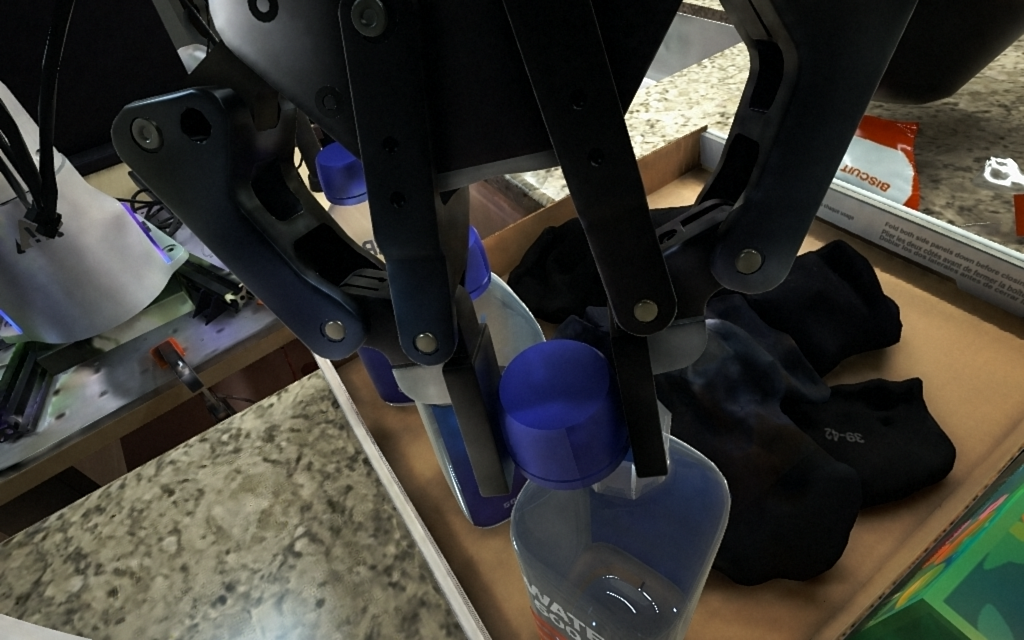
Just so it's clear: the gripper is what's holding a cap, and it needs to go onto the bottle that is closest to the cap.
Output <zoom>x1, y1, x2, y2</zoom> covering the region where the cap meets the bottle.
<zoom>420, 290, 750, 620</zoom>
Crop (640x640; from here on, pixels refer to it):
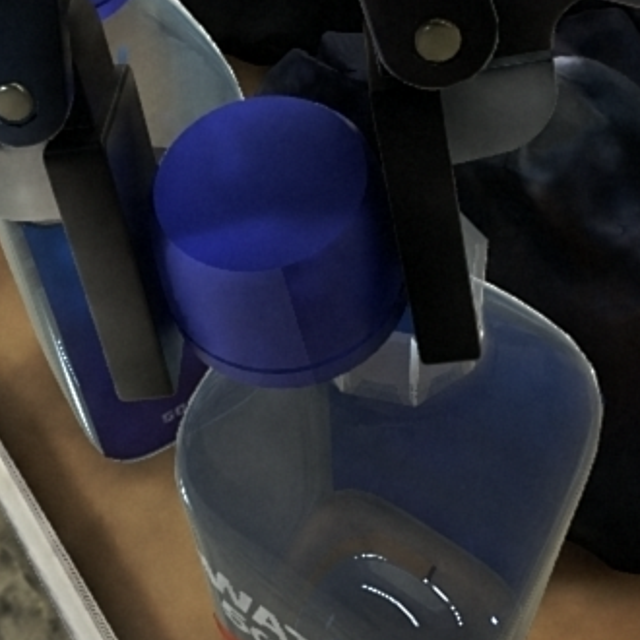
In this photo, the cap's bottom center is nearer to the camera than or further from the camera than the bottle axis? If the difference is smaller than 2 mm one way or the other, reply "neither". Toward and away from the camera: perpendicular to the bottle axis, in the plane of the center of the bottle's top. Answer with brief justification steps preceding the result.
Bottom at (288, 277), bottle at (390, 257)
Gap along the axis ≈ 4.5 mm
Pushed straight on, it lands at (291, 295)
Its miss has a component of 35.8 px nearer to the camera
Scale that way ≈ 6.49 px/mm
Offset = 35.8 / 6.49 = 5.5 mm
Final answer: nearer
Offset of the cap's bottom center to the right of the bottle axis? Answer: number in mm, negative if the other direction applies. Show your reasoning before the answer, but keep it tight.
Bottom at (288, 277), bottle at (390, 257)
Gap along the axis ≈ 4.5 mm
Pushed straight on, it lands at (291, 295)
Its miss has a component of 101.8 px to the left
Scale that way ≈ 7.56 px/mm
Offset = 101.8 / 7.56 = 13.5 mm
Final answer: -13.5
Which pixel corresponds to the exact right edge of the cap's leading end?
(412, 267)
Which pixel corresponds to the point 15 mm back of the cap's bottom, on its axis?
(268, 210)
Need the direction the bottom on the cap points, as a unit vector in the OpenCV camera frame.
[0.24, 0.68, 0.69]
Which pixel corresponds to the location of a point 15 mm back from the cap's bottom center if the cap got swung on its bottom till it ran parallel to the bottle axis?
(280, 209)
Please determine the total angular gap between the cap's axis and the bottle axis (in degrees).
6
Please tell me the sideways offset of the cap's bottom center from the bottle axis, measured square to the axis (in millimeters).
14.6
